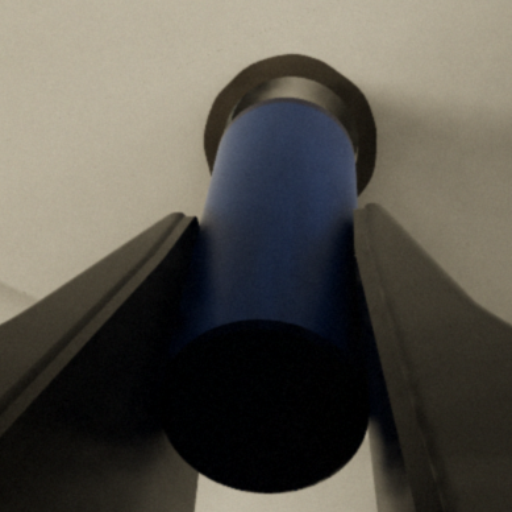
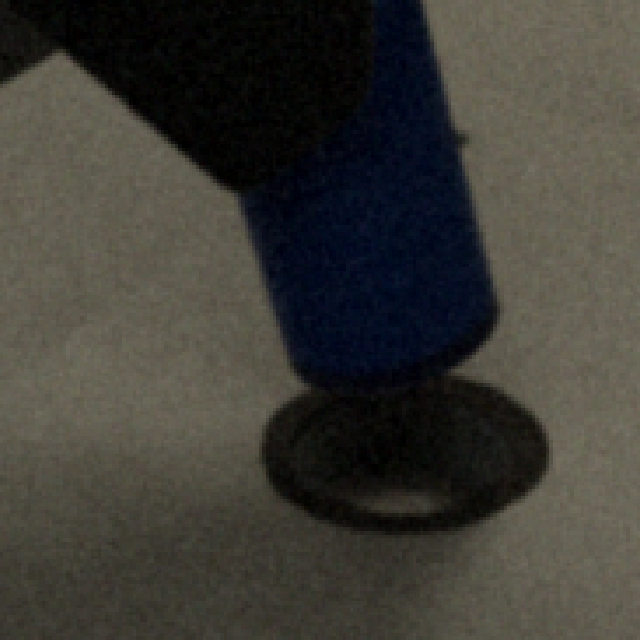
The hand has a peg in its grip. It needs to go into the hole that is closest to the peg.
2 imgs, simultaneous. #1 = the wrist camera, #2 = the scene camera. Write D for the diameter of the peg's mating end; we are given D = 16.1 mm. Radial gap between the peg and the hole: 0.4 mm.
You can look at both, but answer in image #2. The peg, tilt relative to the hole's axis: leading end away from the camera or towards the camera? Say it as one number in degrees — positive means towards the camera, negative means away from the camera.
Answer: 1.2

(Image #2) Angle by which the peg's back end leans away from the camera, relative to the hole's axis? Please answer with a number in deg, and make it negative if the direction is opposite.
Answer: 1.2

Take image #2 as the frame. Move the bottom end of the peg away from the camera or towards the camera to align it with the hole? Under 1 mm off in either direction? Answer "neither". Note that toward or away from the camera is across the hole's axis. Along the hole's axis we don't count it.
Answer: neither

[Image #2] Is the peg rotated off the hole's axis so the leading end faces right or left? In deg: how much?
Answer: 13.6° right

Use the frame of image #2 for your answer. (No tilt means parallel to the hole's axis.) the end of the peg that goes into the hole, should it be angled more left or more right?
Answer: left
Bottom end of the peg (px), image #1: [285, 160]
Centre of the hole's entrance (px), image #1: [290, 145]
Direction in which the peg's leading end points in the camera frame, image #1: [0.10, -0.43, 0.90]
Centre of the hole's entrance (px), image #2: [401, 448]
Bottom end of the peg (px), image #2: [394, 337]
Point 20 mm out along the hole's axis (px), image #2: [400, 217]
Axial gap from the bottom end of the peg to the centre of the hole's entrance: 9.9 mm
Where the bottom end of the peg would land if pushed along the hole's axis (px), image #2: [395, 448]
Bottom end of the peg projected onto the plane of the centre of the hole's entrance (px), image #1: [290, 148]

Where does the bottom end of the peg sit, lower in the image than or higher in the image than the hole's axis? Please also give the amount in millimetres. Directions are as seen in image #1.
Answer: 0.5 mm lower
